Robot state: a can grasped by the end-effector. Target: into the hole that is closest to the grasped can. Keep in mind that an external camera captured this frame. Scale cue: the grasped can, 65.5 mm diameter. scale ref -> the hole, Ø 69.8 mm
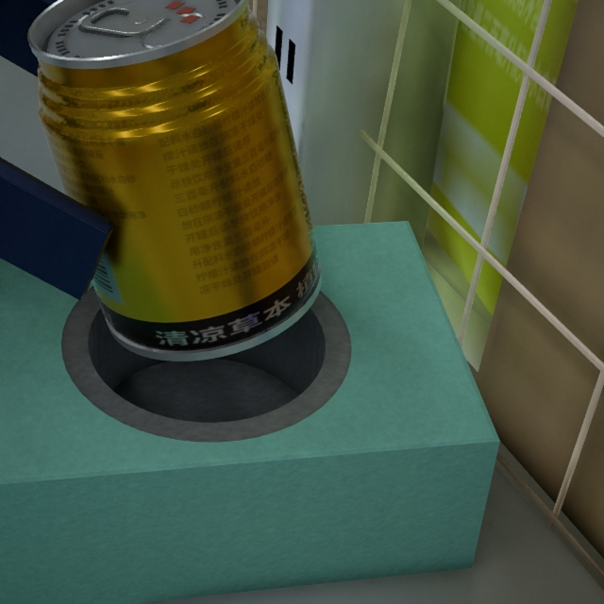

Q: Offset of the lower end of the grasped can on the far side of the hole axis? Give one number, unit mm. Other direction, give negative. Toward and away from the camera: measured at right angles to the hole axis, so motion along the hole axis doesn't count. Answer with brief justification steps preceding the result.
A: Bottom at [214, 294], hole at [207, 339]
Gap along the axis ≈ 10.0 mm
Pushed straight in, it lands at [213, 319]
Its miss has a component of 20.0 px away from the camera
Scale that way ≈ 2.17 px/mm
Offset = 20.0 / 2.17 = 9.2 mm
=> 9.2
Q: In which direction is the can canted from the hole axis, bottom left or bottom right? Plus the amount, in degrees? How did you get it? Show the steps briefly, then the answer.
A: Bottom at [214, 294]
50 mm back along its center line: [174, 146]
If it were straight, that would be at [219, 151]
The difference has a component of 45.8 px left
At about 3.65 px/mm, that's 45.8 / 3.65 = 12.5 mm
Its tail end leans asin(12.5 / 50) = 14° that way, so its bottom points right
=> Right, 14°
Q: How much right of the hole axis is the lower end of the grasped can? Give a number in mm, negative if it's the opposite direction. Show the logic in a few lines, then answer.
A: Bottom at [214, 294], hole at [207, 339]
Gap along the axis ≈ 10.0 mm
Pushed straight in, it lands at [213, 319]
Its miss has a component of 4.7 px right
Scale that way ≈ 3.37 px/mm
Offset = 4.7 / 3.37 = 1.4 mm
=> 1.4
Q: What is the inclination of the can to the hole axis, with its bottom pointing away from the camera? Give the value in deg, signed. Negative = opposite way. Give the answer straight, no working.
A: -5
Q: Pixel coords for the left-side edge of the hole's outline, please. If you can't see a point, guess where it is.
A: [88, 335]
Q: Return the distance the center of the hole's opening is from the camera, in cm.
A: 41.5 cm
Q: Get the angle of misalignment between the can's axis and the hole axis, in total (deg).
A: 16°
